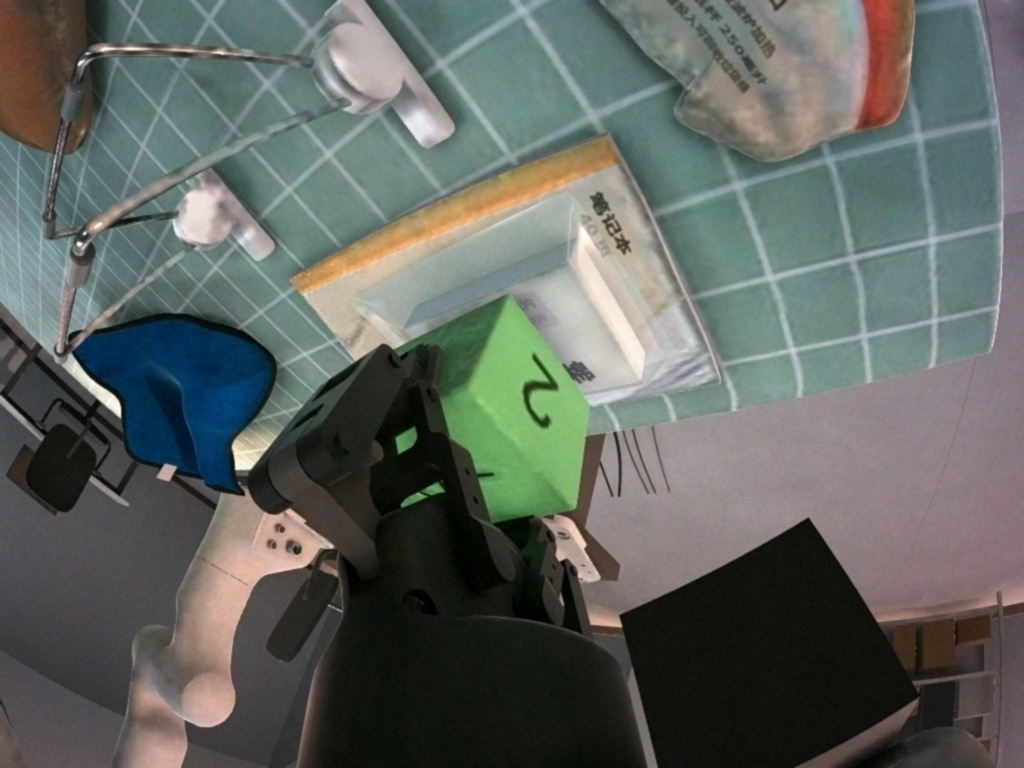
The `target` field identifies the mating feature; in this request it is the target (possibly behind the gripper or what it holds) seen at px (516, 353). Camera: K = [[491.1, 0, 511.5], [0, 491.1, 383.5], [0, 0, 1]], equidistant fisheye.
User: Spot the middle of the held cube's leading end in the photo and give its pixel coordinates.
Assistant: (488, 376)
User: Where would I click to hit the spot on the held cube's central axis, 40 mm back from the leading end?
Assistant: (465, 434)
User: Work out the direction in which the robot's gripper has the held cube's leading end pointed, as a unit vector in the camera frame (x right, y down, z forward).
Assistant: [0.20, -0.61, 0.77]
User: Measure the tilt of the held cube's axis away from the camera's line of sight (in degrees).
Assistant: 40.0°
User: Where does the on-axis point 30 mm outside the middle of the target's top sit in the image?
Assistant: (498, 401)
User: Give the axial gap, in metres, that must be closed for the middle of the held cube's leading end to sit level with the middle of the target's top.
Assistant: 0.0150 m
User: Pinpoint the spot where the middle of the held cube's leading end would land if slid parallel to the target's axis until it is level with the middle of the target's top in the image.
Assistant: (497, 353)
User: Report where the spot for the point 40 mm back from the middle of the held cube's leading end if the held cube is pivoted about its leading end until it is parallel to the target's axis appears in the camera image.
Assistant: (459, 446)
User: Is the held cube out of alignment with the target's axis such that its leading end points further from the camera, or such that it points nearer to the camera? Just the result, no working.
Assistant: further
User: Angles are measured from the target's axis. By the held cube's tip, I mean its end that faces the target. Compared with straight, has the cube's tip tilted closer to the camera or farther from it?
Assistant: Farther from the camera.
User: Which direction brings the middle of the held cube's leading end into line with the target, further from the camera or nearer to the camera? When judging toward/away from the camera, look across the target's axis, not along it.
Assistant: nearer
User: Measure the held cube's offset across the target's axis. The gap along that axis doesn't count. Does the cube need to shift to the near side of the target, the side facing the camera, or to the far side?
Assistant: near
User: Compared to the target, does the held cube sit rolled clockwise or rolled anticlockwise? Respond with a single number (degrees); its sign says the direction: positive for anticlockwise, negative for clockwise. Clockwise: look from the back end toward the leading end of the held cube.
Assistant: -1.0
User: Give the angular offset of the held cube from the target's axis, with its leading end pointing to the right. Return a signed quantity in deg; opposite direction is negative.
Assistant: -0.8
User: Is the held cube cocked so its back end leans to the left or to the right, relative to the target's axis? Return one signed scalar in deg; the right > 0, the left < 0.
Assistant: 0.8
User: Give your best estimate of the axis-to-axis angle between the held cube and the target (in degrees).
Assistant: 14.4°
